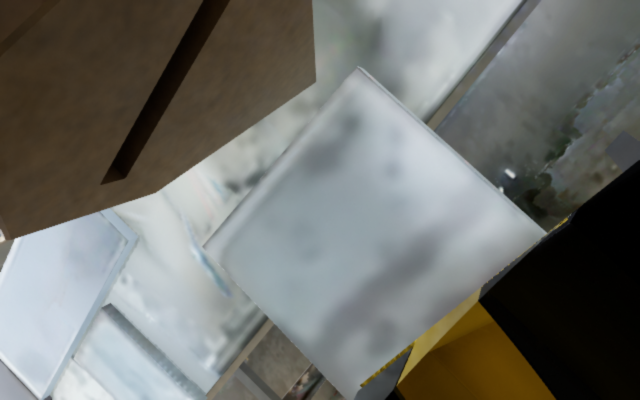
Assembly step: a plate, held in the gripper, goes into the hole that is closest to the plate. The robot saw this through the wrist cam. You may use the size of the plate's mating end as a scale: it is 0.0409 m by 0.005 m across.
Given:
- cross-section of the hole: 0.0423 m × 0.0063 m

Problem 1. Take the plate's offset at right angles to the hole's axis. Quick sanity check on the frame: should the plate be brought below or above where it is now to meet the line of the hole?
Below
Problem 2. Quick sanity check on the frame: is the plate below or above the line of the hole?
Above
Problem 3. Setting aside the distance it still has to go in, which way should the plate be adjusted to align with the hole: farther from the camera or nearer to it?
Nearer
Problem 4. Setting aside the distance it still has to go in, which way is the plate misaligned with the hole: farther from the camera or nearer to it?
Farther
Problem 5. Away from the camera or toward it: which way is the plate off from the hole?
away
